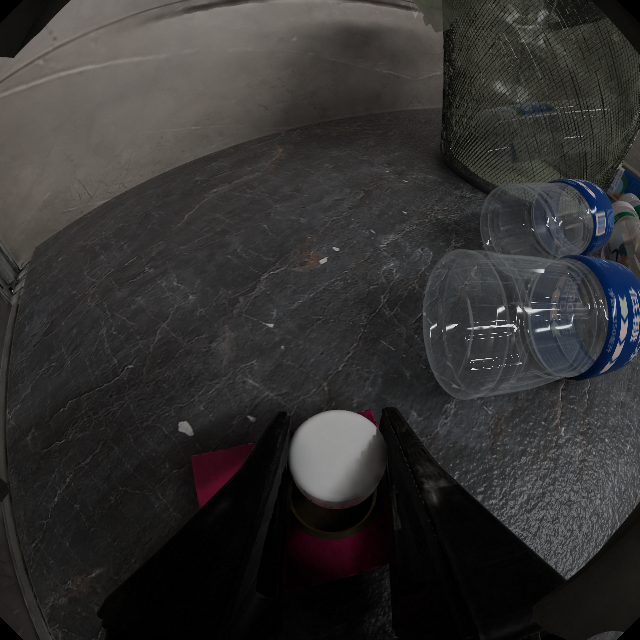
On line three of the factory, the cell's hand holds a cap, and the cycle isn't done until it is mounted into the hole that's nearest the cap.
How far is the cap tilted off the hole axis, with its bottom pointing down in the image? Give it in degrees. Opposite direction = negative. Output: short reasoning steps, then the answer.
Bottom at [337, 466]
10 mm back along its center line: [337, 458]
If it were straight, that would be at [337, 461]
The difference has a component of 3.1 px up in the image
At about 3.12 px/mm, that's 3.1 / 3.12 = 1.0 mm
Its rear end leans asin(1.0 / 10) = 6° that way, so its bottom points down in the image
=> 6
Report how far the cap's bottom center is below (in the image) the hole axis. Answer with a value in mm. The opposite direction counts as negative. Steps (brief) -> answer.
Bottom at [337, 466], hole at [332, 490]
Gap along the axis ≈ 7.8 mm
Pushed straight in, it lands at [337, 469]
Its miss has a component of 21.3 px up in the image
Scale that way ≈ 2.67 px/mm
Offset = 21.3 / 2.67 = 8.0 mm
=> -8.0
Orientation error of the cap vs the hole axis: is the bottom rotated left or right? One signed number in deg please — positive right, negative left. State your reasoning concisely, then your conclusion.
Bottom at [337, 466]
10 mm back along its center line: [337, 458]
If it were straight, that would be at [337, 461]
The difference has a component of 0.1 px right
At about 3.29 px/mm, that's 0.1 / 3.29 = 0.0 mm
Its rear end leans asin(0.0 / 10) = 0° that way
=> 0
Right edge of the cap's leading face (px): [381, 464]
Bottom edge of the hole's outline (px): [332, 533]
